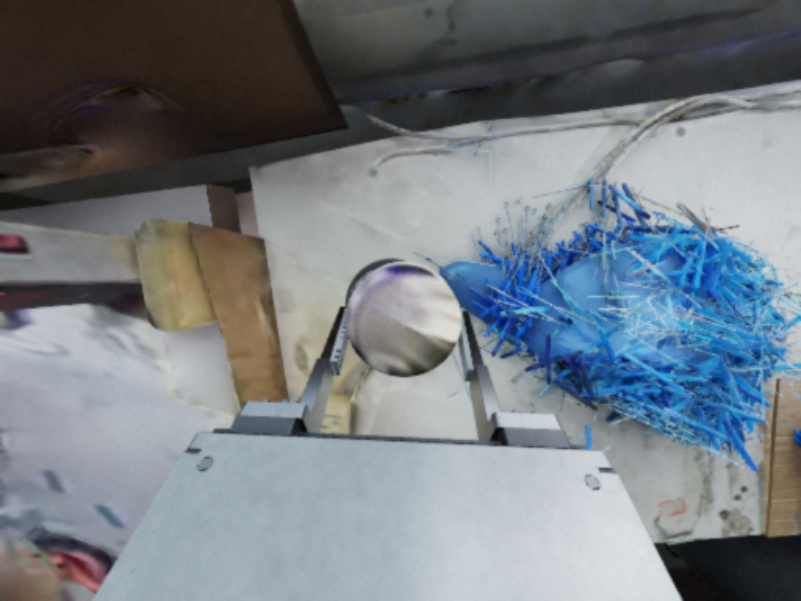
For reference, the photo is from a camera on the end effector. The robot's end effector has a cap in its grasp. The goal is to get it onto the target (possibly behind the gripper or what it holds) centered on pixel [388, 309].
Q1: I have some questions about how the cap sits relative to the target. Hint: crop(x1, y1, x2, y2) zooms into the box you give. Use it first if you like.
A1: crop(320, 180, 550, 410)
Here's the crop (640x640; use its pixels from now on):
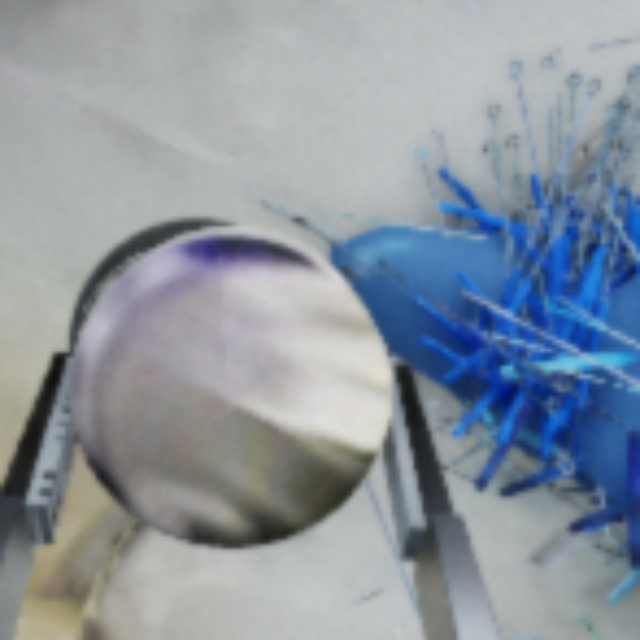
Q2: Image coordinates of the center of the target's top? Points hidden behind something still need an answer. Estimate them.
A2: (188, 360)
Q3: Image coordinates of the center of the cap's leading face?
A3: (232, 368)
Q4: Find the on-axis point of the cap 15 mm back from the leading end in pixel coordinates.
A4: (230, 386)
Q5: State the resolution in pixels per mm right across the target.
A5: 4.0
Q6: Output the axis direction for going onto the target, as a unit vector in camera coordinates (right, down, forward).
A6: [0.03, -0.09, 1.00]
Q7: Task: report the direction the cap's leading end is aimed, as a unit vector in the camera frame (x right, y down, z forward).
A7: [0.05, -0.22, 0.97]
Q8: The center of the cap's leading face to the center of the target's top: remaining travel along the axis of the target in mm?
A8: Can't tell exactly from nearly end-on: probably 0 to 10 mm. A side view would help.
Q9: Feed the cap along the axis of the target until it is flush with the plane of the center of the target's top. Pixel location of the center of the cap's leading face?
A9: (232, 365)
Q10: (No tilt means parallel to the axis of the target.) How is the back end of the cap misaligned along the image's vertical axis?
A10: Tilted down
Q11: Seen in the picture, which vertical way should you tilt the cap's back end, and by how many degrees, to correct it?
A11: Up, 8°
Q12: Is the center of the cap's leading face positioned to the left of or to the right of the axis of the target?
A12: Right
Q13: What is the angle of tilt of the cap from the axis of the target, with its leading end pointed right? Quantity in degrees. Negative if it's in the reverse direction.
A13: 1
